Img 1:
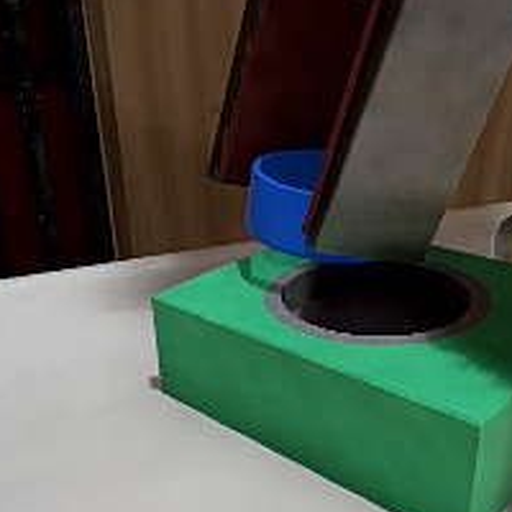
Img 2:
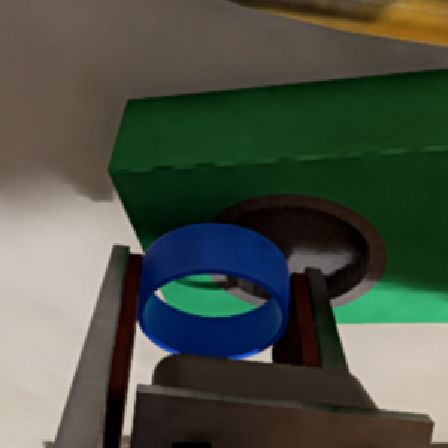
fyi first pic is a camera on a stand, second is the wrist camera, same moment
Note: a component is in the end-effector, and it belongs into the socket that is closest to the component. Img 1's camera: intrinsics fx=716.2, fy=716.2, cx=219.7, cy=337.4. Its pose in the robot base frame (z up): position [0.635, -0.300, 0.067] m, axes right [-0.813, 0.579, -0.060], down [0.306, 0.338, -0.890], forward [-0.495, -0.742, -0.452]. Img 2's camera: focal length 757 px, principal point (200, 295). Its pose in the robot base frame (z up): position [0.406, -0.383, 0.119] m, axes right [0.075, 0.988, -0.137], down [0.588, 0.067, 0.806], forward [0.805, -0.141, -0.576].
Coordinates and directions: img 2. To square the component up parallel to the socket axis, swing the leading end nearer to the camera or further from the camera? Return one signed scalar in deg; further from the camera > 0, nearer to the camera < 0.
-4

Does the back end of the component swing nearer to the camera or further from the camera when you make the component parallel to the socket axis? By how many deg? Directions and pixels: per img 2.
further, 4°
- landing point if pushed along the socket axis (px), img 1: (325, 267)
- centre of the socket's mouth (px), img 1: (374, 294)
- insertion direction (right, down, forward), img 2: [0.14, -0.81, 0.58]
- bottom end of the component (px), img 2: (213, 275)
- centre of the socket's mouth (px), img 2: (291, 258)
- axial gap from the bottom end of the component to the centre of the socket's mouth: 8.2 mm
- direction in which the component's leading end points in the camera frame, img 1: [-0.05, 0.87, 0.50]
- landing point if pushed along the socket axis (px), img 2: (218, 246)

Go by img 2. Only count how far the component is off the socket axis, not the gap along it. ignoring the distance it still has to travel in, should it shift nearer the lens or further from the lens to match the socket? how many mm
further from the lens, 1.2 mm

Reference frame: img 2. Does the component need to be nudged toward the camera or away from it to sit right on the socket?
Away from it

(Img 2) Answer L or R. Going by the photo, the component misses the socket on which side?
L

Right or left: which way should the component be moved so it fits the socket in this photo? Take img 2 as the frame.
right
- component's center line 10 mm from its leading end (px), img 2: (212, 311)
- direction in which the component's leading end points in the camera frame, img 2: [0.04, -0.77, 0.63]
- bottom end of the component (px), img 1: (325, 229)
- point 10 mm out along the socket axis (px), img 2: (288, 294)

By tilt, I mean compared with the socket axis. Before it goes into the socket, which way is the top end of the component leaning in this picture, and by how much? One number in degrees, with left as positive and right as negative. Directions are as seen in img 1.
-7°

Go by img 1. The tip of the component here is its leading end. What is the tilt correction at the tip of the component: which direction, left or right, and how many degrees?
Right, 7°
